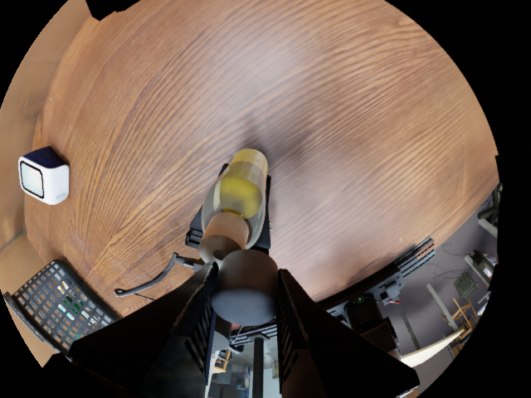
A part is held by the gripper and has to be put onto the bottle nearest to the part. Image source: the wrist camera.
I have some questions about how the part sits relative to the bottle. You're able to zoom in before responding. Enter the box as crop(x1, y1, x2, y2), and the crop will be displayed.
crop(160, 190, 330, 360)
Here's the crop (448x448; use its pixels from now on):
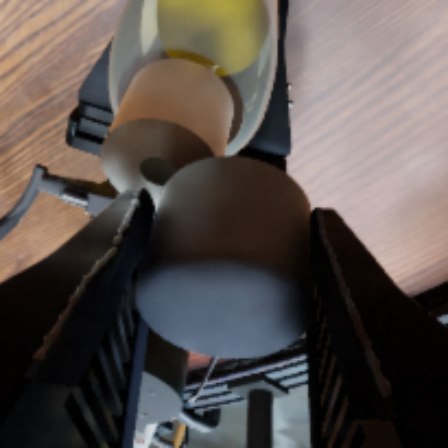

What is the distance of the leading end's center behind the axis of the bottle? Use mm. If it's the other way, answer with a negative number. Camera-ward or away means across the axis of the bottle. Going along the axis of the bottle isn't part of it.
3.9

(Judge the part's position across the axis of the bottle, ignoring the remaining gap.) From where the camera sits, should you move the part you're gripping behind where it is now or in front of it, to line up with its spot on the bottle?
In front

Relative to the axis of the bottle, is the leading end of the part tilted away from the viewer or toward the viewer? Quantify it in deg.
4° away

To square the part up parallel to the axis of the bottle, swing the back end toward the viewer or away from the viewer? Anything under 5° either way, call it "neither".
neither

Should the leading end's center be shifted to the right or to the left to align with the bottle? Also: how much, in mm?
17.8 mm left
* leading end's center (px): x=234, y=217
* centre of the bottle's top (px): x=158, y=171
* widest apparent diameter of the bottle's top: 123 px
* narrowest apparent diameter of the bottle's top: 88 px
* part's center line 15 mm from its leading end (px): x=228, y=269
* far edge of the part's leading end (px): x=220, y=265
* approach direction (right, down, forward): [0.02, -0.41, 0.91]
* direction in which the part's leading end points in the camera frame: [0.01, -0.35, 0.94]
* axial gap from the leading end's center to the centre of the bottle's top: 4.4 mm
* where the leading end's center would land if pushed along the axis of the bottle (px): x=236, y=202
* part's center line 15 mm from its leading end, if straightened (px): x=228, y=272
